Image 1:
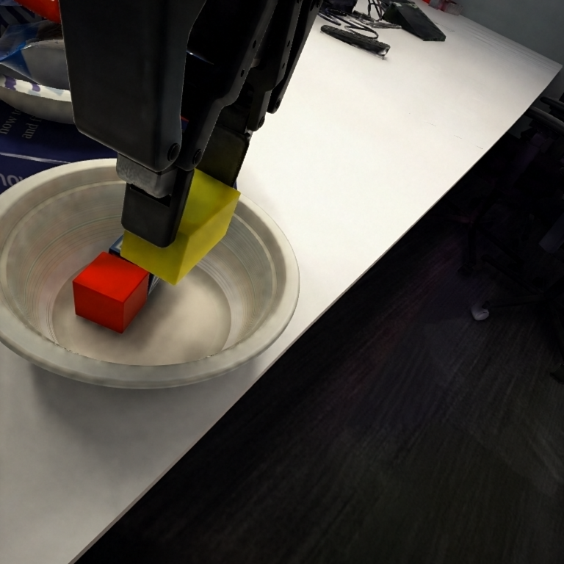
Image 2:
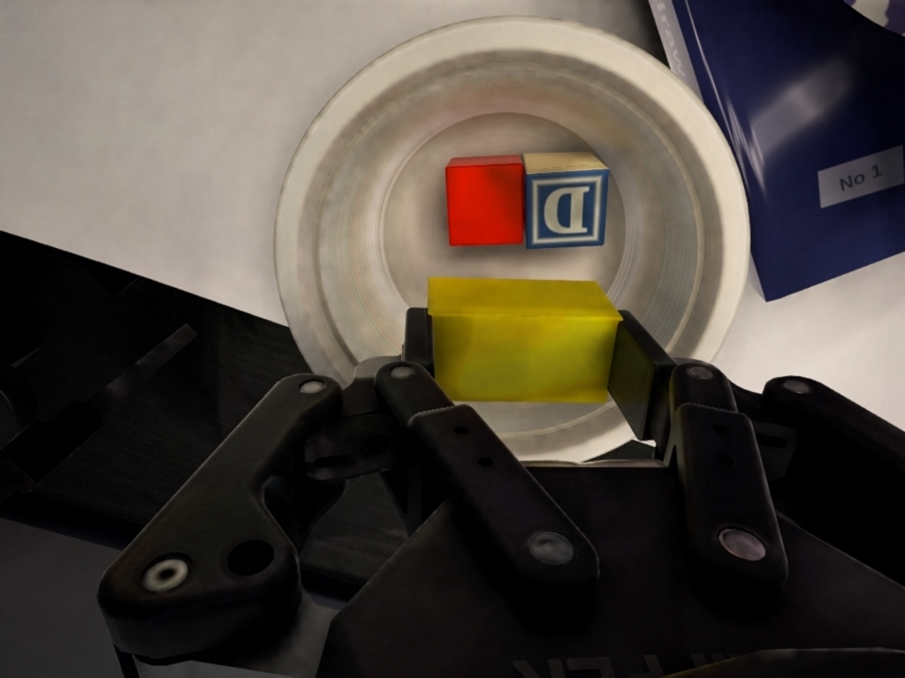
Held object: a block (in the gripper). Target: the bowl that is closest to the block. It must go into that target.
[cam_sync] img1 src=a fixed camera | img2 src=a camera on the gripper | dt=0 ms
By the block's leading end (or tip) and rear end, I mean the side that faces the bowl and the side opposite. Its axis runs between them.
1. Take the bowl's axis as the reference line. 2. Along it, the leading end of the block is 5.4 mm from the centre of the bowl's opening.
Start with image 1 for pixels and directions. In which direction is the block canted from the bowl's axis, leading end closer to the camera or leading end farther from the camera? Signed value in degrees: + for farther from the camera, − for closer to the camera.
-4
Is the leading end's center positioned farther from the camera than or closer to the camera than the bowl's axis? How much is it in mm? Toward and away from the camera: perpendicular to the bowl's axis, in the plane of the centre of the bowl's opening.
Closer, 2.2 mm
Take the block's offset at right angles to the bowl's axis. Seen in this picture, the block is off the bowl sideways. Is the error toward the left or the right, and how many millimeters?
Toward the right, 10.6 mm
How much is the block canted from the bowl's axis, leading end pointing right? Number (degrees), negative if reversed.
-5
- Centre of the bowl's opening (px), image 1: [155, 245]
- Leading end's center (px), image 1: [178, 244]
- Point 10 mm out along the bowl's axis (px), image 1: [157, 231]
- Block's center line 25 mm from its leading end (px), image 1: [189, 204]
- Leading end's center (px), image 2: [509, 318]
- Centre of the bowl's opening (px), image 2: [502, 283]
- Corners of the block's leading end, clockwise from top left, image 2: [427, 276], [596, 280], [583, 357], [426, 354]
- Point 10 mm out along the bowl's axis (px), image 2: [503, 293]
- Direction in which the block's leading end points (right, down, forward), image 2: [-0.03, -0.46, 0.89]
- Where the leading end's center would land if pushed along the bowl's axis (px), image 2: [508, 312]
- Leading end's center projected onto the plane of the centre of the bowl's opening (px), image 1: [176, 252]
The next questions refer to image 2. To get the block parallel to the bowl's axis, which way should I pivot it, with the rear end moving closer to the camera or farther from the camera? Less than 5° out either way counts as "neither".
neither
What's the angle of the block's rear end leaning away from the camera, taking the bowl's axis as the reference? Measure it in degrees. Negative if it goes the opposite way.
3
